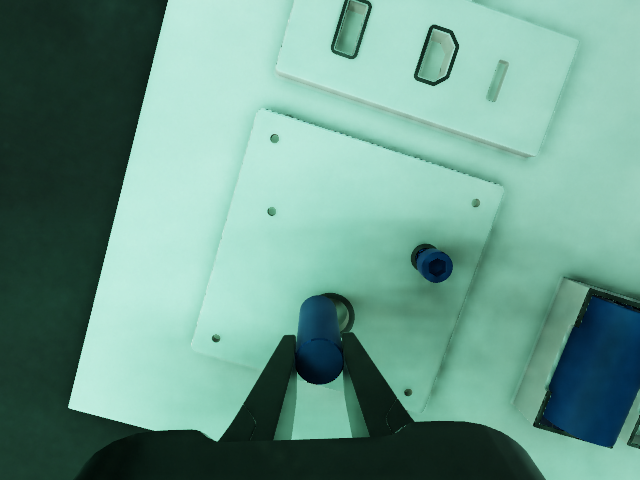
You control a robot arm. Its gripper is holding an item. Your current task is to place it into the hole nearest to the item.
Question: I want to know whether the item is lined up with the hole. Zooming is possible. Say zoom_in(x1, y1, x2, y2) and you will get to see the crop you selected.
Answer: zoom_in(250, 260, 370, 380)
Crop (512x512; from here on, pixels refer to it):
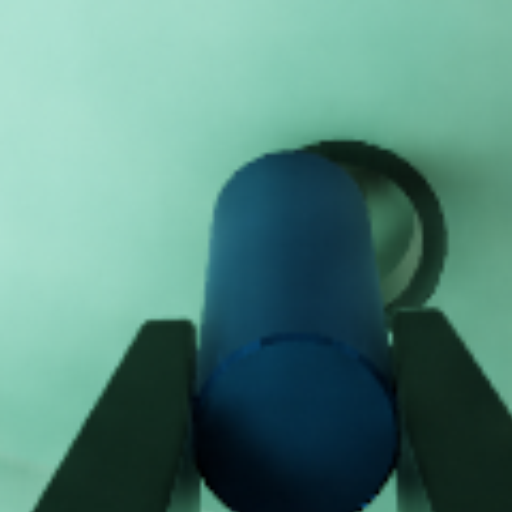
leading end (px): (290, 225)
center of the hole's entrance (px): (340, 243)
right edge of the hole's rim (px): (422, 233)
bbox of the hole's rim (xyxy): [258, 164, 422, 322]
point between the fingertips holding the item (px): (275, 359)
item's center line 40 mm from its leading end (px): (295, 386)
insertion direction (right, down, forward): [-0.03, -0.15, 0.99]
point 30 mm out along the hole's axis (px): (358, 355)
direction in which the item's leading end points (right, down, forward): [-0.01, -0.16, 0.99]
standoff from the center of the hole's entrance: 3.1 mm
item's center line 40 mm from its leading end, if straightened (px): (304, 383)
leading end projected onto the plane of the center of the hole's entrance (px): (289, 215)
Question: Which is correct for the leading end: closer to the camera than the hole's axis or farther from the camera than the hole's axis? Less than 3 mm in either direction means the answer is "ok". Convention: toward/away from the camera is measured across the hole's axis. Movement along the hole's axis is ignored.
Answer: closer
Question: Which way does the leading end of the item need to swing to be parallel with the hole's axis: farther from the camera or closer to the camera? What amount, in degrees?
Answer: 0 deg
